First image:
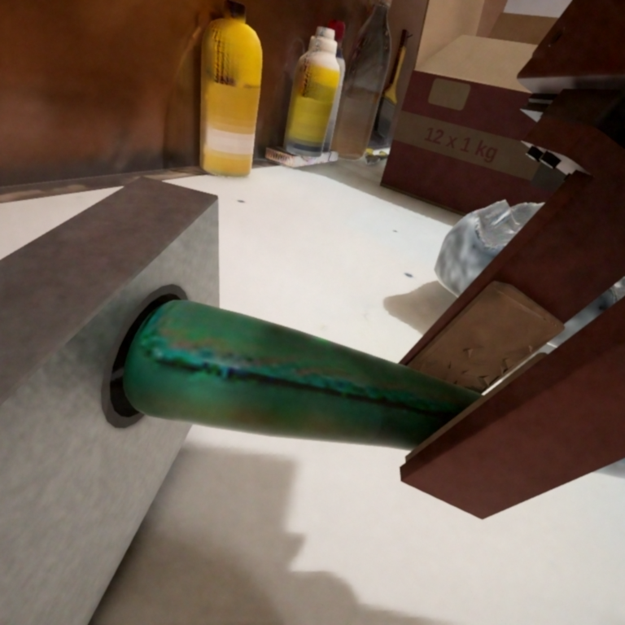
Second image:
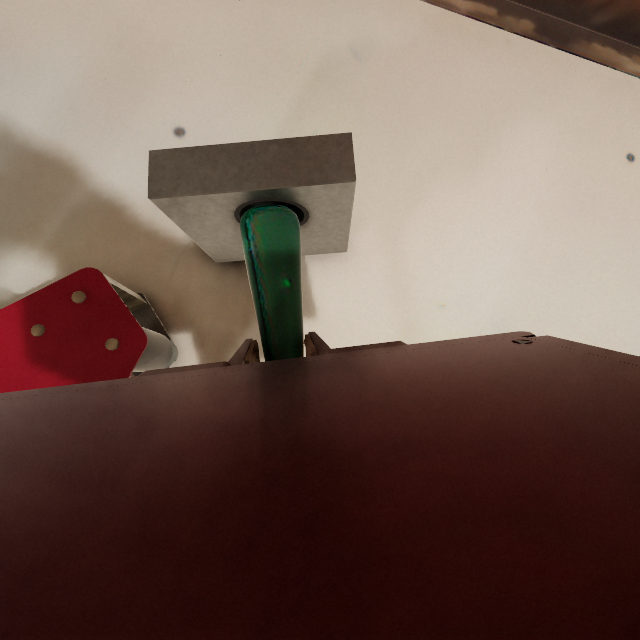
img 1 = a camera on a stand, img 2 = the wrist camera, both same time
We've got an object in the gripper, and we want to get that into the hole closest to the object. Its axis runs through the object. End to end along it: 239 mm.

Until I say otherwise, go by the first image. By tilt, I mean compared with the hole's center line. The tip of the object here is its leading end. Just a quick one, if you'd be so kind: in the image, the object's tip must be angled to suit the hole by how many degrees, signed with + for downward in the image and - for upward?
-2.6°
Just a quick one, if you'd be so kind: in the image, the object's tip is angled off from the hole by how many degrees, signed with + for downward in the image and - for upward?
+2.6°
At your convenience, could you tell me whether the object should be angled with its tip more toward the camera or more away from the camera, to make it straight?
Away
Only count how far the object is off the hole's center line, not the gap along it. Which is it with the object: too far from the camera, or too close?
Too close to the camera, 2.8 mm.
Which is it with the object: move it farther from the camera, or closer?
Move it farther from the camera, 2.8 mm.
